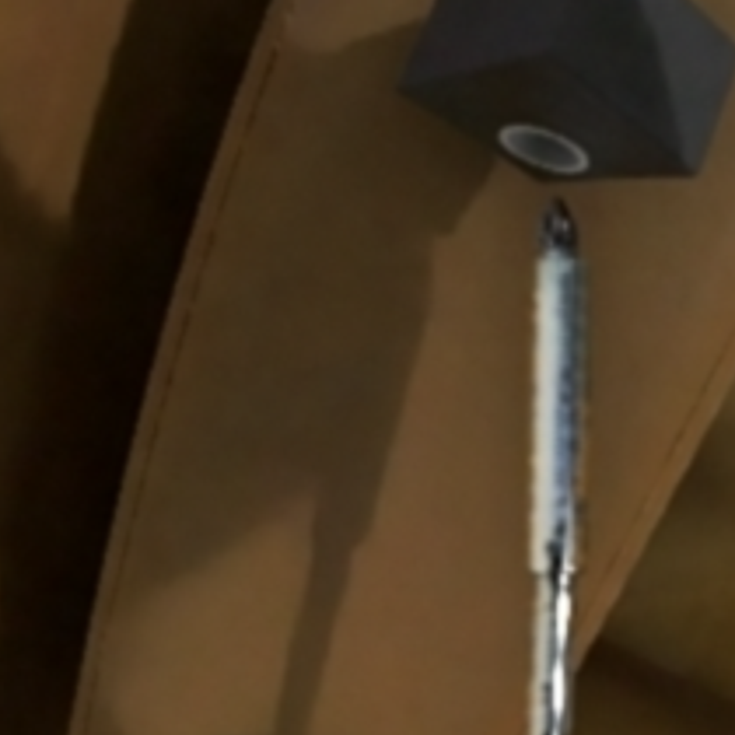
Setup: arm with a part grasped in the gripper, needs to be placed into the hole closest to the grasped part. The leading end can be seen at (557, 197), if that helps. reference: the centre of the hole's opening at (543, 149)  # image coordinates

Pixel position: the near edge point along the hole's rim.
(548, 135)
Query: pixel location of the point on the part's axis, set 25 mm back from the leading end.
(559, 352)
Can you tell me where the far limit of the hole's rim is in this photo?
(539, 162)
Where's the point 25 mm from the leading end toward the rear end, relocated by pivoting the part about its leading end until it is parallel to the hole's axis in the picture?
(501, 341)
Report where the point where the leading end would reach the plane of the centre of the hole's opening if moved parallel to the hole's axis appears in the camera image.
(566, 175)
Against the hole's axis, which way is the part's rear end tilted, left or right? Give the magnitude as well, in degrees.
19.1° right
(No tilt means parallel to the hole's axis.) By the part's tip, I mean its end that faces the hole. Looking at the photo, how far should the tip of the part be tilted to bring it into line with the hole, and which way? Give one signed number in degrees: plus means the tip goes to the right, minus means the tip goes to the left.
19.1°
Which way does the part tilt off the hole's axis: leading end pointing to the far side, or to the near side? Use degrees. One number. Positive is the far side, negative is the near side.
2.4
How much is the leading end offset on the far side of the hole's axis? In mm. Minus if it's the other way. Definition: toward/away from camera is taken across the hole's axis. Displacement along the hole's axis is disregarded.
6.4
